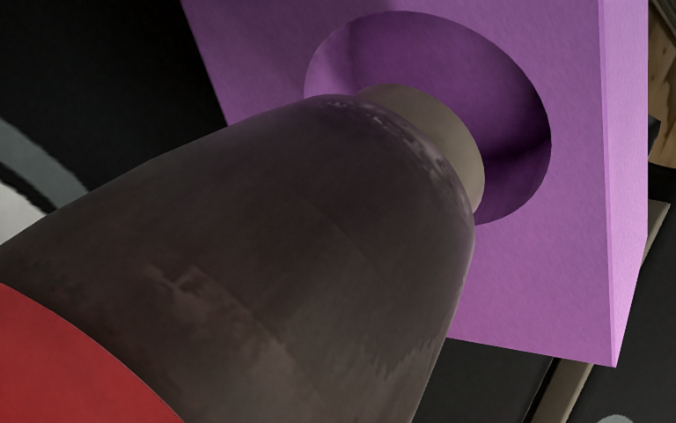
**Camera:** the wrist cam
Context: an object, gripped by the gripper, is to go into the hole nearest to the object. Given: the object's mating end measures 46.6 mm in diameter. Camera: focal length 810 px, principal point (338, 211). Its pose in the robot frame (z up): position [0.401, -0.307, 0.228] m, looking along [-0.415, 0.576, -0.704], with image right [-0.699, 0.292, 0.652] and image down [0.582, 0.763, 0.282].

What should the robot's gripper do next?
Tilt the object's tail end 9.8 degrees right, pivoting on its leading end. Shift the object 3 mm farther from the camera. Then guide it straight in.
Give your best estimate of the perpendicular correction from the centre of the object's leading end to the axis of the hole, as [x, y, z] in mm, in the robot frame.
[0.9, 1.7, -2.3]
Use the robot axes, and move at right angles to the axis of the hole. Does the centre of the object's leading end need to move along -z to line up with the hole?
Yes
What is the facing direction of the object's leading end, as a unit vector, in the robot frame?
[-0.96, 0.12, -0.25]
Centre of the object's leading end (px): (409, 157)
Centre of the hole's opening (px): (420, 128)
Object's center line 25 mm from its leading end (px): (338, 230)
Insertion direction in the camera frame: [0.41, -0.64, 0.65]
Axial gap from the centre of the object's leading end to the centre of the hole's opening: 12 mm
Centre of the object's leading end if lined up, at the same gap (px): (399, 164)
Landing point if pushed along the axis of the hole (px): (430, 121)
